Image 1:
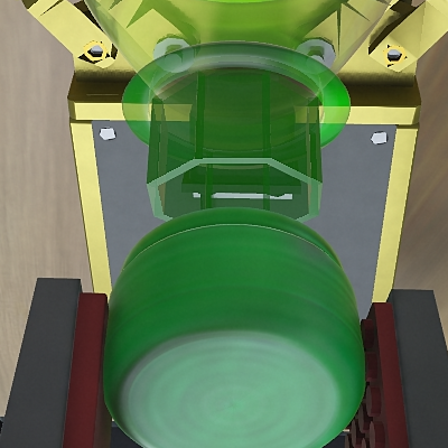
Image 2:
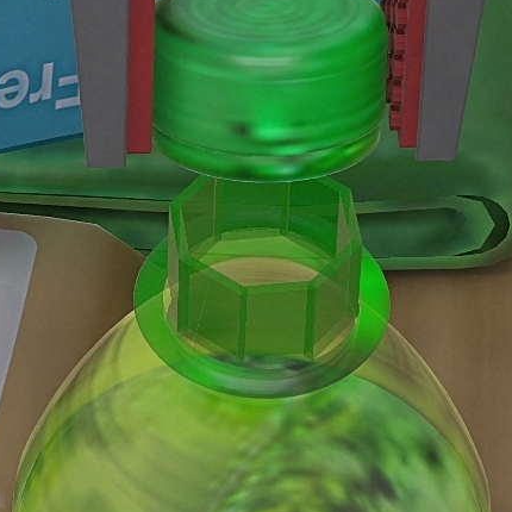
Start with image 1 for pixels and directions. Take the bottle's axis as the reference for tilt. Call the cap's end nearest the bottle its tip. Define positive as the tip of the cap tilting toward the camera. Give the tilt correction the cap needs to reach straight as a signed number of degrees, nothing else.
21

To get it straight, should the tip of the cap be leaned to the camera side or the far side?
Lean it 21° to the camera side.

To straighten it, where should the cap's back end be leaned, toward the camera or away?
It should be leaned away from the camera.

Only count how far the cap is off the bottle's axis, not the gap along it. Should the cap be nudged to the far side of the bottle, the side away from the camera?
Yes

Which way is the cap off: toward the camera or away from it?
Toward the camera, 2.2 mm.
